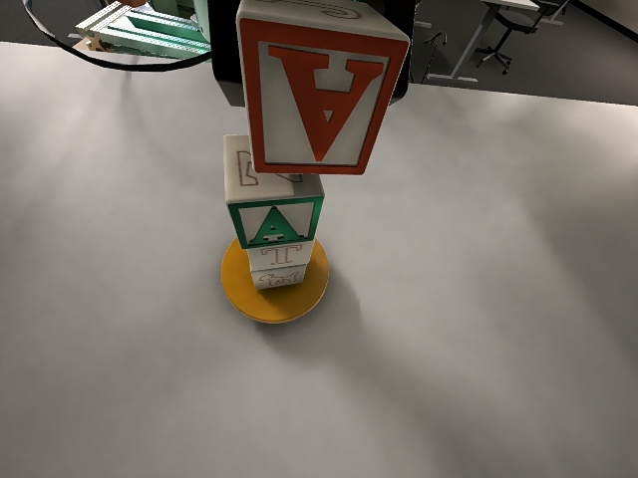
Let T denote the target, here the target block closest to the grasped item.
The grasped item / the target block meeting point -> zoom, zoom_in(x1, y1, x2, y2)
zoom_in(130, 0, 480, 350)
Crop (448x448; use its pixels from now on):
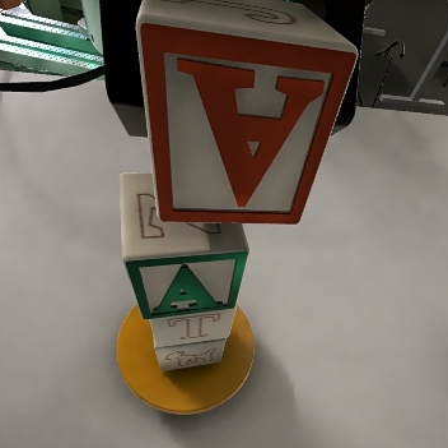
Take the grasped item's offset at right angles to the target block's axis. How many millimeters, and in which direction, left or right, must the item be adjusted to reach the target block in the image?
10.3 mm, left
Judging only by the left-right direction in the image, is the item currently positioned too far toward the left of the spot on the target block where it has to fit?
No
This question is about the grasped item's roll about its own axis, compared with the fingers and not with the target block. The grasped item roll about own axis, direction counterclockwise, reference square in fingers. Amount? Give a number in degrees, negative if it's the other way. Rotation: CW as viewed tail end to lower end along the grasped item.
-0.2
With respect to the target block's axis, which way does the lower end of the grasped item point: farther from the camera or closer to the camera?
Closer
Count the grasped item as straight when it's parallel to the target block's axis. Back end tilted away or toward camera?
away
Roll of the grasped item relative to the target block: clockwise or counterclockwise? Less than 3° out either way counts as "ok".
Clockwise
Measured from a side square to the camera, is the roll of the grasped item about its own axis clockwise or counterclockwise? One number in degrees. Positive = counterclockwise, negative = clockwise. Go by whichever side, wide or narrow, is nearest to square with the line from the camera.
+9.1
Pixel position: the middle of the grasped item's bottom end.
(224, 185)
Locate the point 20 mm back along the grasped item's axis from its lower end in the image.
(233, 85)
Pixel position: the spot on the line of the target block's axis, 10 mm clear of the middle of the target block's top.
(180, 174)
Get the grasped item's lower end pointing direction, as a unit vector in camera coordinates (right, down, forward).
[-0.13, 0.60, 0.79]
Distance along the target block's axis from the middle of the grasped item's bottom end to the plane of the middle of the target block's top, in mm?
8.0 mm
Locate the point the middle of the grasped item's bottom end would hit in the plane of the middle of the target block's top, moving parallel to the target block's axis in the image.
(221, 211)
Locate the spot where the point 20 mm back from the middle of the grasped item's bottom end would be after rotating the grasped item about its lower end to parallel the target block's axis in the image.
(234, 91)
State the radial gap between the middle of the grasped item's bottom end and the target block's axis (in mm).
10.3
